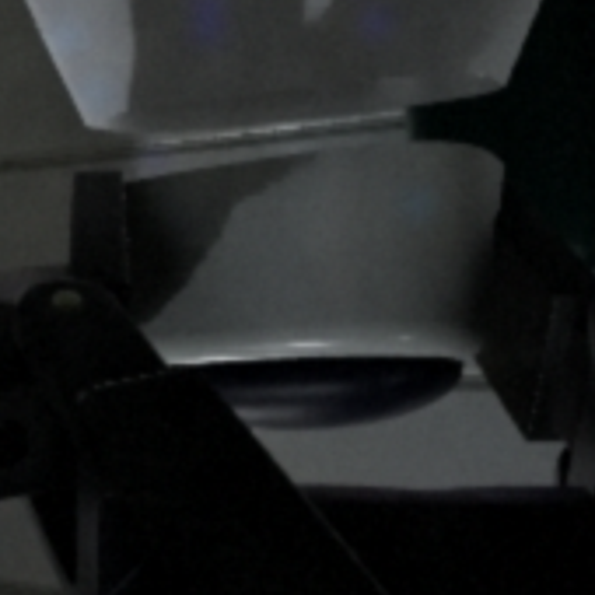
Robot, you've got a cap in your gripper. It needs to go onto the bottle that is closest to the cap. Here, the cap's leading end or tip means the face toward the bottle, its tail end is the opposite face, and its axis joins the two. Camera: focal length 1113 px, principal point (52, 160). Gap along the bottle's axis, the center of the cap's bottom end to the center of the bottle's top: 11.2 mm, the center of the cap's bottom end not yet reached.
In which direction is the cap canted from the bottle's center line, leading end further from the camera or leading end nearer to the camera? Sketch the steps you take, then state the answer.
If it were straight, the cap would be seen about 87° from end-on
It's seen about 77° from end-on
Its tail end leans 87 - 77 = 10° nearer to the camera, so its leading end points further from the camera
Answer: Further
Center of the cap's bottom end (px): (284, 186)
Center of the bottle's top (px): (281, 107)
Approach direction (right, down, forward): [-0.05, -0.99, 0.09]
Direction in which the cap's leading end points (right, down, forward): [0.01, -0.97, 0.26]
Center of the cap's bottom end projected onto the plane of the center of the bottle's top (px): (279, 109)
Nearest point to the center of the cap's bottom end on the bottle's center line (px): (287, 185)
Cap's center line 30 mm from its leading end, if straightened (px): (298, 394)
